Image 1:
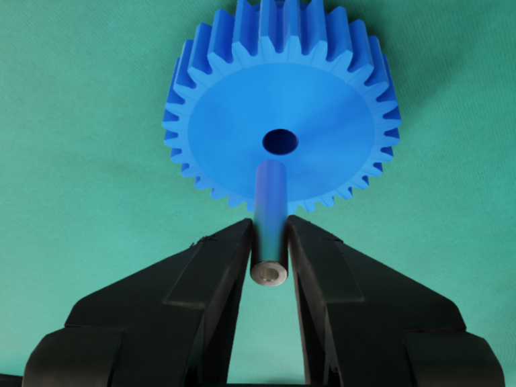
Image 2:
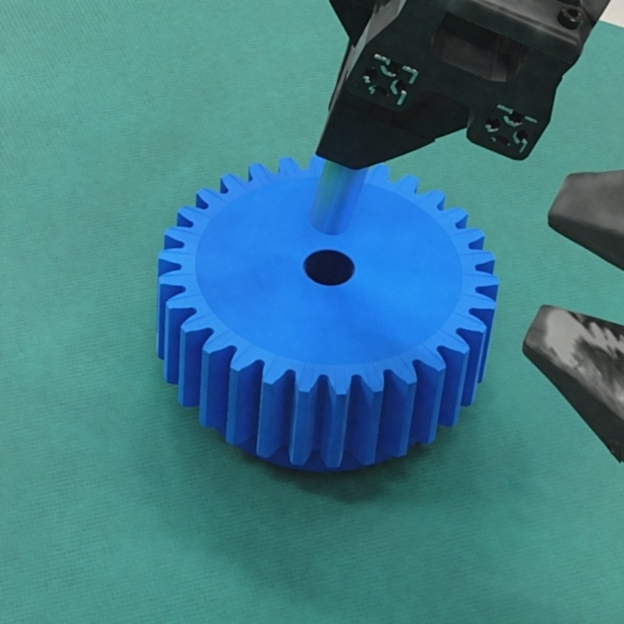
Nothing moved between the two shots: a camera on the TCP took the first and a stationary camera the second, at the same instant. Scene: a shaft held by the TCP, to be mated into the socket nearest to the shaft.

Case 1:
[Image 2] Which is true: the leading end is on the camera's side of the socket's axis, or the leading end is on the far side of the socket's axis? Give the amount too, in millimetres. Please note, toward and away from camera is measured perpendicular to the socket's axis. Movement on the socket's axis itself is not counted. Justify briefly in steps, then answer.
Image 2: leading end at (328, 220), socket at (329, 267)
Image 1: leading end at (271, 171), socket at (280, 142)
Let g be the gap along the axis, d the offset away from image 2's camera, and s the offset to the right in image 2
s ≈ -1.4 mm
In image 2 it looks 13.1 mm out along the axis: 0.72 g + 0.7 d = 13.1
In image 1 it looks -3.4 mm across the axis (right is positive): -1.0 d - 0.08 s = -3.4
Solving: g = 14.8 mm, d = 3.5 mm
So: 3.5 mm to the far side

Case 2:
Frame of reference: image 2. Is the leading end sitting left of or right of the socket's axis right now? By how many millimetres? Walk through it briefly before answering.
Leading end at (328, 220), socket at (329, 267)
Gap along the axis ≈ 14.8 mm
Pushed straight in, it lands at (325, 258)
Its miss has a component of 4.9 px left
Scale that way ≈ 3.49 px/mm
Offset = 4.9 / 3.49 = 1.4 mm
So: 1.4 mm left

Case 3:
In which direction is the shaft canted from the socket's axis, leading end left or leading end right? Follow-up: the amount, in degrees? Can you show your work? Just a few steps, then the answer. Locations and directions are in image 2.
Leading end at (328, 220)
10 mm back along its center line: (336, 195)
If it were straight, that would be at (331, 194)
The difference has a component of 5.6 px right
At about 3.59 px/mm, that's 5.6 / 3.59 = 1.6 mm
Its rear end leans asin(1.6 / 10) = 9° that way, so its leading end points left
So: 9° left
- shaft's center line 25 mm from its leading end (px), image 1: (270, 213)
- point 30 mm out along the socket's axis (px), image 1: (280, 197)
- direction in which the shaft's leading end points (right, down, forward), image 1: [0.04, -0.64, 0.77]
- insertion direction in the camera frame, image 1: [0.03, -0.75, 0.66]
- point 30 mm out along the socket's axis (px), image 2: (336, 189)
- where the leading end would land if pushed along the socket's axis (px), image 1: (272, 145)

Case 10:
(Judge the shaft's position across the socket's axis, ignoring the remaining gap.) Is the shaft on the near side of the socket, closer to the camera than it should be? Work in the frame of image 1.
No

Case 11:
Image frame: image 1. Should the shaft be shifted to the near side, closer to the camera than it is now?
Yes
